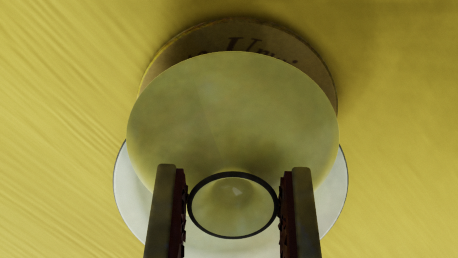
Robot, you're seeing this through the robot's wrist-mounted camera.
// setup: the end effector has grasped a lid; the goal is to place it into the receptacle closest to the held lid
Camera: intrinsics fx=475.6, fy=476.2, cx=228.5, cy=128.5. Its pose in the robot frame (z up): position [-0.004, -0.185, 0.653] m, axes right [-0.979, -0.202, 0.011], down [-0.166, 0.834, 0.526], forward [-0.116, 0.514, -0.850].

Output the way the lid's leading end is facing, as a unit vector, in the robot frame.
[0.00, -0.06, -1.00]

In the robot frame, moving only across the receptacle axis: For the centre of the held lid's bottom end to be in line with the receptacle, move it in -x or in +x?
-x

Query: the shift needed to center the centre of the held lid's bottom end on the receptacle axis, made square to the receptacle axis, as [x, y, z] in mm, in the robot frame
[-4.2, 23.0, 0.0]

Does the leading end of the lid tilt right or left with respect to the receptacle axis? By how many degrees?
right, 1°

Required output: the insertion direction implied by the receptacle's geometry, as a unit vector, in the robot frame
[0.00, 0.00, -1.00]

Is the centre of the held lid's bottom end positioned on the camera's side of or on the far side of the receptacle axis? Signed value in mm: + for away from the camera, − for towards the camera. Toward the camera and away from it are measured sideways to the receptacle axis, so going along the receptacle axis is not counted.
-23

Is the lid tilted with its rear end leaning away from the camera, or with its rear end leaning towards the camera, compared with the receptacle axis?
away
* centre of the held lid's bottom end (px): [232, 145]
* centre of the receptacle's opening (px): [230, 192]
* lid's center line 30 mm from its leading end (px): [232, 206]
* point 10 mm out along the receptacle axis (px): [231, 210]
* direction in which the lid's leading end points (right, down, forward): [0.00, -0.58, 0.82]
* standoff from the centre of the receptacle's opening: 2 mm
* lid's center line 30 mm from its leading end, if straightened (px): [234, 201]
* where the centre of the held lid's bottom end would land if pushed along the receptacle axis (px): [232, 142]
